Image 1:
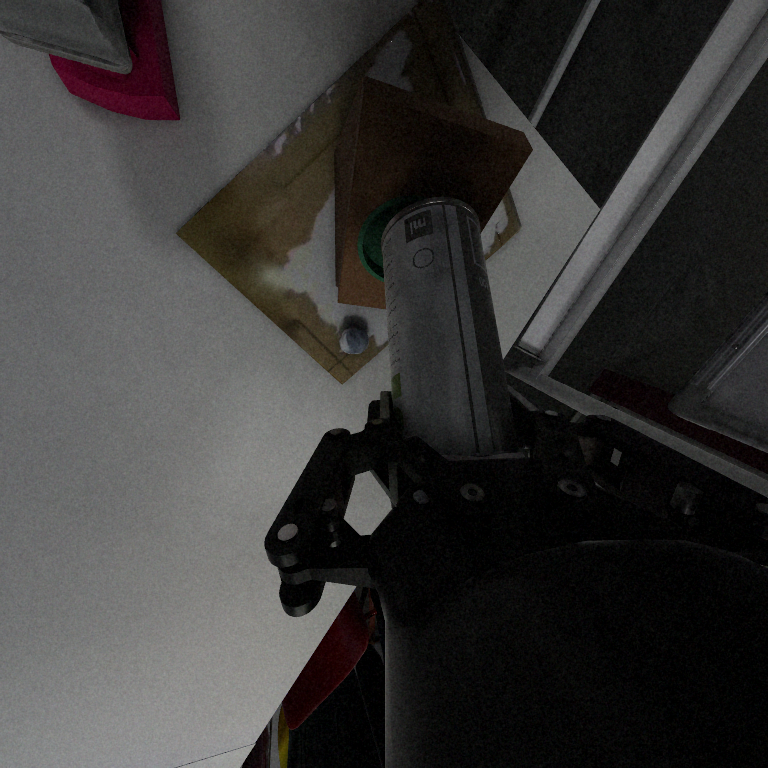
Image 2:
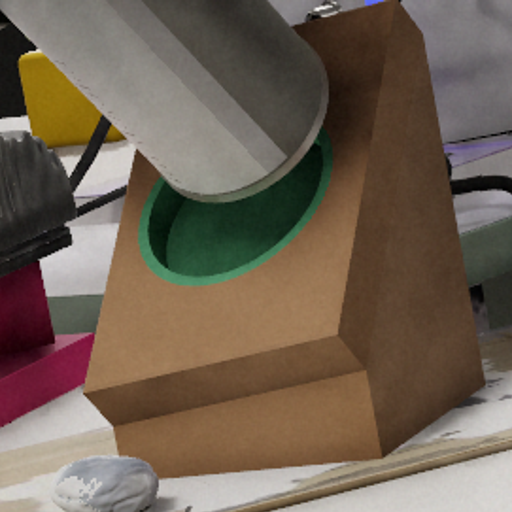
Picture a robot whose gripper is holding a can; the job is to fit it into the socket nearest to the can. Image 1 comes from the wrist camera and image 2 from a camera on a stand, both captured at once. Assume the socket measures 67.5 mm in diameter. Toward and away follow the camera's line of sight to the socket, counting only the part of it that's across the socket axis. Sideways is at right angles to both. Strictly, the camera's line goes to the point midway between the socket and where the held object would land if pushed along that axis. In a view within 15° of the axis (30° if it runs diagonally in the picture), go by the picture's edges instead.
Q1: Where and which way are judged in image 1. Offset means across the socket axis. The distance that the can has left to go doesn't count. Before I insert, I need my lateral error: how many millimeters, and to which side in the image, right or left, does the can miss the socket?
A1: 16.5 mm, right
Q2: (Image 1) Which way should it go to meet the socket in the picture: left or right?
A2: Left
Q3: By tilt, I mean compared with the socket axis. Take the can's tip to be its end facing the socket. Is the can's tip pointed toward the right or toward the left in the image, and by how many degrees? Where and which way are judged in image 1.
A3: Toward the right, 1.6°
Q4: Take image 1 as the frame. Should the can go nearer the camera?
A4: No
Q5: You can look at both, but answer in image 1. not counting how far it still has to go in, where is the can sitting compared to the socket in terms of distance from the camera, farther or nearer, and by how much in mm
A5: nearer, 13.1 mm
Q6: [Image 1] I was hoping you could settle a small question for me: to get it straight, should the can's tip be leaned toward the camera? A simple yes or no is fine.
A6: No
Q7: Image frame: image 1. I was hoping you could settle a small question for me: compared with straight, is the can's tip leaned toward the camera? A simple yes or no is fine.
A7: Yes
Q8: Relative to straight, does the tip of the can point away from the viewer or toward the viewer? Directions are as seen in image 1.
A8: toward
